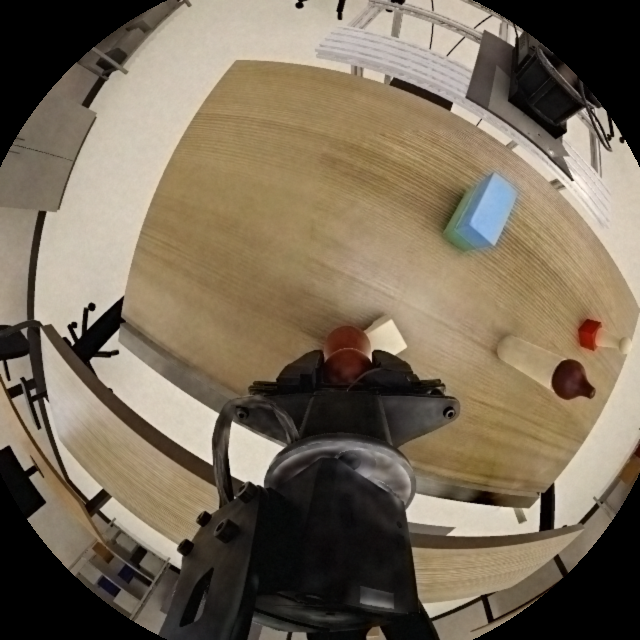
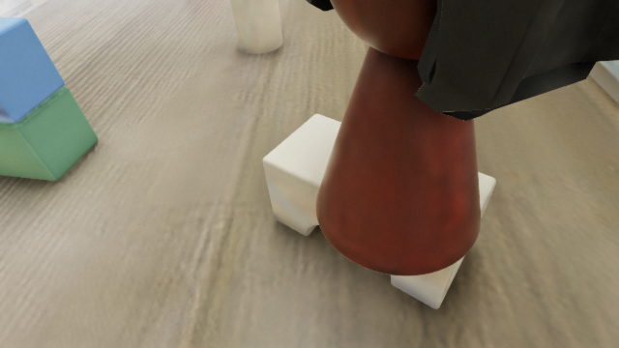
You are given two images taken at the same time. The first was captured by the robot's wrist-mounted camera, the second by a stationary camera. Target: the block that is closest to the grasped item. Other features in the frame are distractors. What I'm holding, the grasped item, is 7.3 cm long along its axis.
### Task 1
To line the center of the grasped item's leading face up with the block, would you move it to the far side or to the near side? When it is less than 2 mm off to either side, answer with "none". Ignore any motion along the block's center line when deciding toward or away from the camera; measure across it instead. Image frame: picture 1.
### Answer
far side
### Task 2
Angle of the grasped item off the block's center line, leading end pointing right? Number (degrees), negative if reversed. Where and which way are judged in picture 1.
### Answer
-1
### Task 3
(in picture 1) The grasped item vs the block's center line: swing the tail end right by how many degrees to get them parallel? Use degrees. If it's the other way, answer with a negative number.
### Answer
-1
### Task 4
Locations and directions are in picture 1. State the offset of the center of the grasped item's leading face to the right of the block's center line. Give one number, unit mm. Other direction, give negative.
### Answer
-17.5
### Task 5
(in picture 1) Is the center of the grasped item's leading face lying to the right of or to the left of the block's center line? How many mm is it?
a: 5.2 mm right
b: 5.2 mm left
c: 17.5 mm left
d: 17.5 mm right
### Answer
c
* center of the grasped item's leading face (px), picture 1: [347, 348]
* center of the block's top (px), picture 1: [369, 352]
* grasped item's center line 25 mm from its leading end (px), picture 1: [347, 357]
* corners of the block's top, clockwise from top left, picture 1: [329, 356], [391, 318], [408, 347], [347, 383]
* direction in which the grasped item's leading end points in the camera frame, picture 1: [0.10, -0.16, 0.98]
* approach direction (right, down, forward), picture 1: [0.11, -0.17, 0.98]
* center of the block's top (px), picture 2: [372, 167]
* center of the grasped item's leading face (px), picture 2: [394, 208]
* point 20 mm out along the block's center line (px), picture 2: [377, 109]
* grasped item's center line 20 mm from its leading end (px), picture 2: [403, 145]
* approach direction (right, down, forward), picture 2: [0.06, 0.72, 0.69]
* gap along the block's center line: 3.2 mm
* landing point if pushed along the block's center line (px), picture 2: [393, 216]
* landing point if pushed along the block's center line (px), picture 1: [347, 347]
